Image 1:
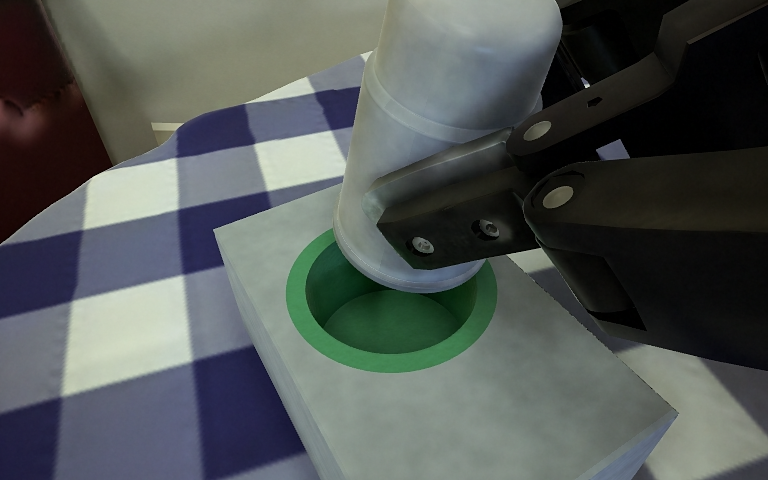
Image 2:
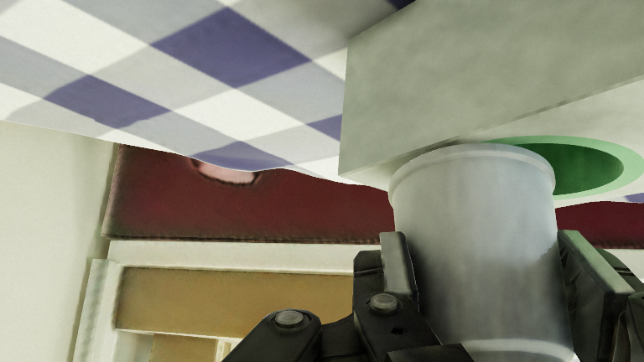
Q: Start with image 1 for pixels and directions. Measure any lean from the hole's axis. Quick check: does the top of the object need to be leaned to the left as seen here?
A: Yes.
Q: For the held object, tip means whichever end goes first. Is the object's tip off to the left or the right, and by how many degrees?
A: The left, 10°
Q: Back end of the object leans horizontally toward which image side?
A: Right
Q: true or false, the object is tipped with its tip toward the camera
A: false
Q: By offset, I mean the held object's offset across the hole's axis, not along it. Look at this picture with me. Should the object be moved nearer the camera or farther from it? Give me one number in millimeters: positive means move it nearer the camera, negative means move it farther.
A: +17 mm
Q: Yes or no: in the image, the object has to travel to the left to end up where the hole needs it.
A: Yes
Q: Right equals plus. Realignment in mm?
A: -6 mm
